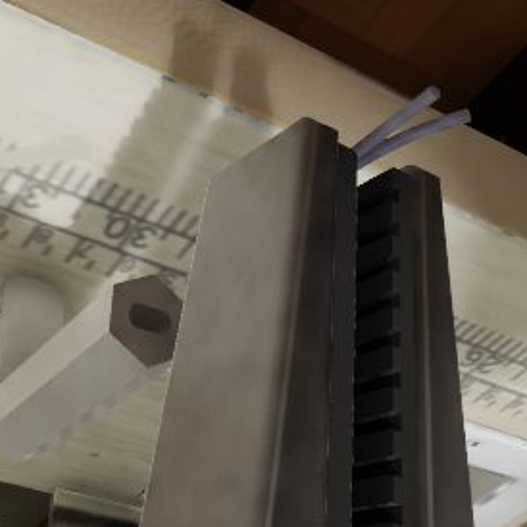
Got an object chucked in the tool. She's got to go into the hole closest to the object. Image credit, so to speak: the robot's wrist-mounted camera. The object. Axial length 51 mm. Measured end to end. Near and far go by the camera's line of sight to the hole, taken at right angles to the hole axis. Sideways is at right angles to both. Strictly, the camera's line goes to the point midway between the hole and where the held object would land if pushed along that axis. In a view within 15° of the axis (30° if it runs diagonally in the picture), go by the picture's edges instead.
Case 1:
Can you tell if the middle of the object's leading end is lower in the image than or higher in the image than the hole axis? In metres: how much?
0.000 m
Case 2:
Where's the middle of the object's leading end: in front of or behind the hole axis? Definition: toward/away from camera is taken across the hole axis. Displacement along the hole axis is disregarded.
in front
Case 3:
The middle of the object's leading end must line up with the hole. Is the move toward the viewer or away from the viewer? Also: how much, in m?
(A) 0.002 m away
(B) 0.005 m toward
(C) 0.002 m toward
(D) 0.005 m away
A
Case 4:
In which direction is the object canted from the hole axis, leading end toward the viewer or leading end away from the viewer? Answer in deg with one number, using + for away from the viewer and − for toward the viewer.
-1
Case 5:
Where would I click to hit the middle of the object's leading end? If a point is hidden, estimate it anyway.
[191, 289]
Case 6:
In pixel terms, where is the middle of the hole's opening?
[150, 319]
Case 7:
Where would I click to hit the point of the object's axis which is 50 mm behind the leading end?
[438, 98]
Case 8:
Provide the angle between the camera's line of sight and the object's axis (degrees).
41°
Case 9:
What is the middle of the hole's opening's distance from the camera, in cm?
14.4 cm
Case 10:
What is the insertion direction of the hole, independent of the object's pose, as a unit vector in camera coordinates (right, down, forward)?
[-0.53, 0.54, 0.65]
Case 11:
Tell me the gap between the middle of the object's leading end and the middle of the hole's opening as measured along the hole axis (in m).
0.015 m
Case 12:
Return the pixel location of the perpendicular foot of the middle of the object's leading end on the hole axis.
[200, 280]
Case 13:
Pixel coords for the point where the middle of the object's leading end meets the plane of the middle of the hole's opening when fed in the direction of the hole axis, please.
[142, 328]
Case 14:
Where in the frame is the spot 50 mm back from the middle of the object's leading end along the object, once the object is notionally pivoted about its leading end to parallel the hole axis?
[435, 98]
